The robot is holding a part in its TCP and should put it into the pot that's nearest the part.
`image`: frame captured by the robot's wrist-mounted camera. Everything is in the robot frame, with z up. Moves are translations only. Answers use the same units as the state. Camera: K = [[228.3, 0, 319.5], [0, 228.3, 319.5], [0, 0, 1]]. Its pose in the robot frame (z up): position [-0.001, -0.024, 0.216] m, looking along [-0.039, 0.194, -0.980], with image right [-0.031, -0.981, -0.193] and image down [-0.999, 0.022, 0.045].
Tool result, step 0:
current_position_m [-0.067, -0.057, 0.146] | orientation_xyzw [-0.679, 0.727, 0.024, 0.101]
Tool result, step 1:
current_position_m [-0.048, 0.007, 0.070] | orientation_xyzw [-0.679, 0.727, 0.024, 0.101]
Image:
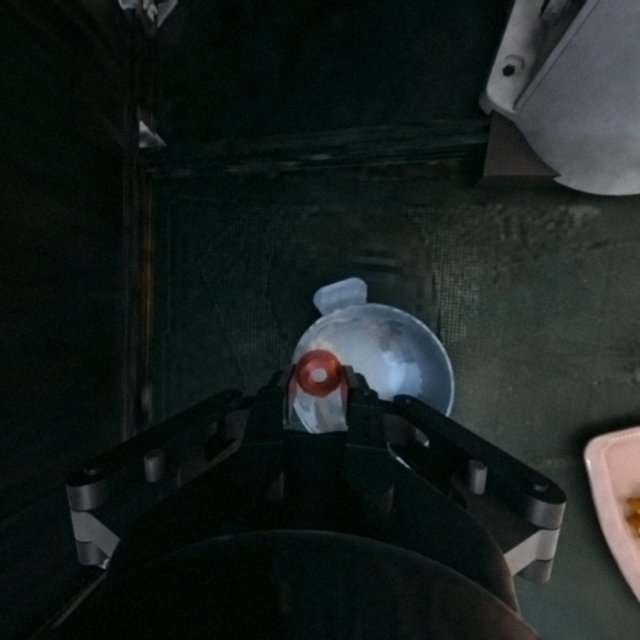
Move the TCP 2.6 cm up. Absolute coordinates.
[-0.048, 0.007, 0.096]
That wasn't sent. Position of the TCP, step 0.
[-0.067, -0.057, 0.146]
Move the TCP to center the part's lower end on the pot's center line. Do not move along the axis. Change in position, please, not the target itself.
[-0.010, -0.032, 0.000]
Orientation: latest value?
[-0.679, 0.727, 0.024, 0.101]
